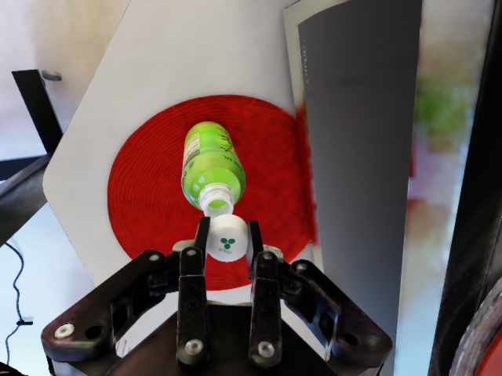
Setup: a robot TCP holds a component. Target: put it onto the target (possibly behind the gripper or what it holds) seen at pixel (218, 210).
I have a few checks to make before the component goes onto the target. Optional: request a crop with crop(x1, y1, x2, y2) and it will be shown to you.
crop(180, 180, 280, 280)
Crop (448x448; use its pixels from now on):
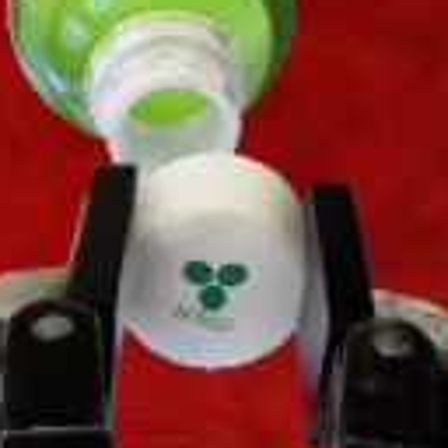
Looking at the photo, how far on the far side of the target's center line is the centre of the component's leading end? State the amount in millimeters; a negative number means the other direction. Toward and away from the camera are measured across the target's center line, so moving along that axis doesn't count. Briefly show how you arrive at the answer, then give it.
Leading end at [214, 229], target at [173, 135]
Gap along the axis ≈ 33.7 mm
Pushed straight on, it lands at [195, 127]
Its miss has a component of 4.6 px towards the camera
Scale that way ≈ 4.59 px/mm
Offset = 4.6 / 4.59 = 1.0 mm
Answer: -1.0
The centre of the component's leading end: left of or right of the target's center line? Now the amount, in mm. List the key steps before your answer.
Leading end at [214, 229], target at [173, 135]
Gap along the axis ≈ 33.7 mm
Pushed straight on, it lands at [195, 127]
Its miss has a component of 23.1 px right
Scale that way ≈ 5.31 px/mm
Offset = 23.1 / 5.31 = 4.4 mm
Answer: Right, 4.4 mm
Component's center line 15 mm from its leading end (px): [213, 284]
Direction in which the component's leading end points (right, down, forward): [-0.07, -0.42, 0.91]
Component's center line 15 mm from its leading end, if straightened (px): [225, 285]
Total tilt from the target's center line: 7°
